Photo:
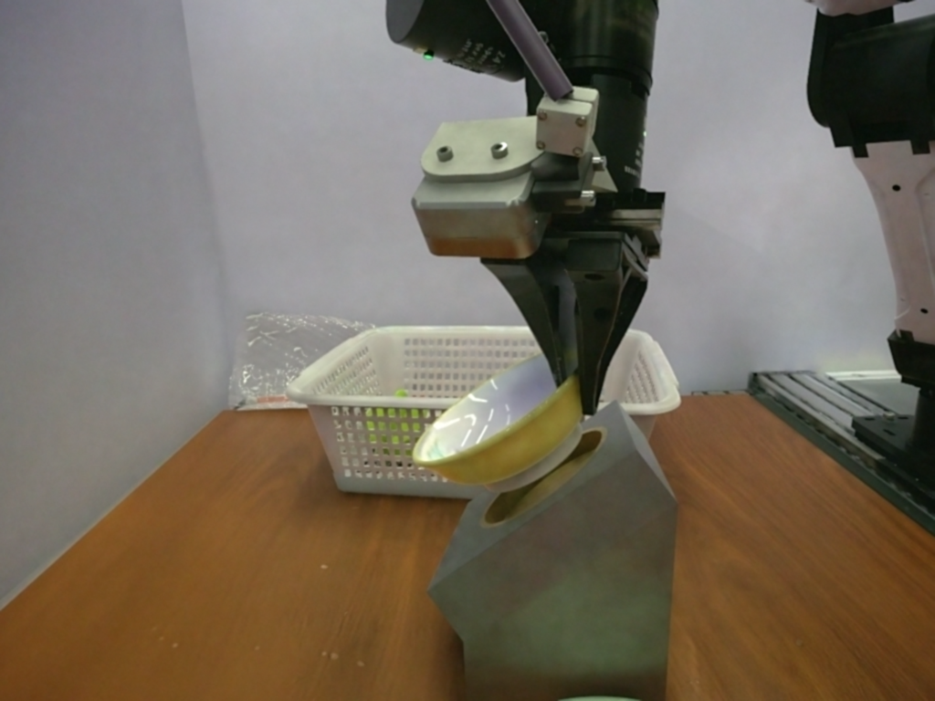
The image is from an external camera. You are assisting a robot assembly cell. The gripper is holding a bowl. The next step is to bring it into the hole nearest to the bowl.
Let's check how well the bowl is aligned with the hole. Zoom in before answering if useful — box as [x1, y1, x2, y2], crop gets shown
[410, 360, 660, 610]
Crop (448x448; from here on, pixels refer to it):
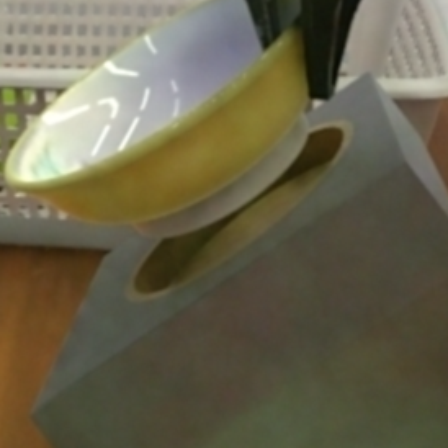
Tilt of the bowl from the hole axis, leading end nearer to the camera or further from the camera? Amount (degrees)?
10° further
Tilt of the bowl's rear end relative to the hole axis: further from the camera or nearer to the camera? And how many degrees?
10° nearer
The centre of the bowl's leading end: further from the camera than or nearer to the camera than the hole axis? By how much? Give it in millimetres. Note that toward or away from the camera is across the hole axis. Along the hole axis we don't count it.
Unclear from this view: somewhere between 12 mm nearer and 1 mm nearer. A closer look or another angle would help.
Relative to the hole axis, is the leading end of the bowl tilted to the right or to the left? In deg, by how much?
4° left
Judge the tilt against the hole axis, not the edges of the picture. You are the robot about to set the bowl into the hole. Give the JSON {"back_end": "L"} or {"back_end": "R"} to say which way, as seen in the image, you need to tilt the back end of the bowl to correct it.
{"back_end": "L"}
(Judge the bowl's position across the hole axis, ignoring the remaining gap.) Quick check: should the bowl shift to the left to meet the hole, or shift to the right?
It should shift to the left.
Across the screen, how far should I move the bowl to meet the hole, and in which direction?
3 mm to the left
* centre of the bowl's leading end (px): [220, 173]
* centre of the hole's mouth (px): [236, 207]
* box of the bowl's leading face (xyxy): [135, 112, 309, 239]
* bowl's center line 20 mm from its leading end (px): [189, 125]
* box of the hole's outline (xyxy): [133, 127, 344, 293]
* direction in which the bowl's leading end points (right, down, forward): [0.54, 0.83, 0.16]
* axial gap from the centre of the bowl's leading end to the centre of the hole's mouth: 13 mm
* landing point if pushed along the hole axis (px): [244, 203]
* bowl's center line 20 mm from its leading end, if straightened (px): [184, 125]
